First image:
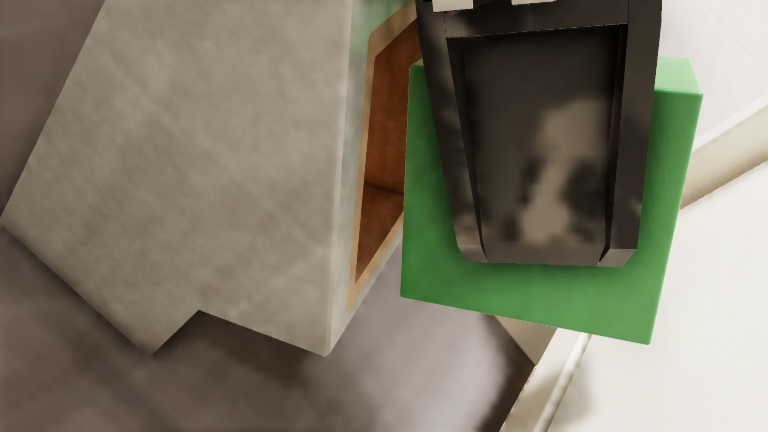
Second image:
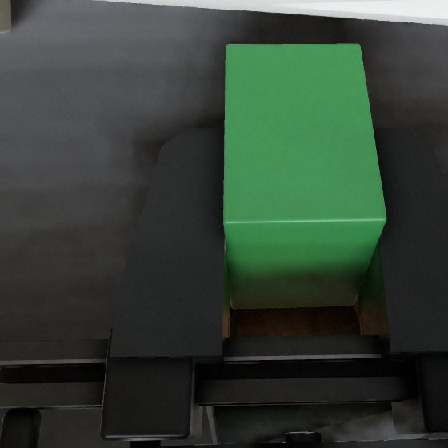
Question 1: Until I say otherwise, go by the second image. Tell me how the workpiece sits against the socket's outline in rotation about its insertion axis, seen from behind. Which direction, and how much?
Clockwise, 11 degrees

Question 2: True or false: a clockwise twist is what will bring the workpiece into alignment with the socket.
False

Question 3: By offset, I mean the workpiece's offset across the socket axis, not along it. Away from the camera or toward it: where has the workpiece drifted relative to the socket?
Away from it

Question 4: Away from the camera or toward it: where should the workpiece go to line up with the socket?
Toward it

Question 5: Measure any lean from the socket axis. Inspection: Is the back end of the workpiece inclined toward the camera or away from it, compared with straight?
The back end is inclined 8° toward the camera.

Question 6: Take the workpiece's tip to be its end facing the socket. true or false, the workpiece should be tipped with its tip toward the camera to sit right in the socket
true
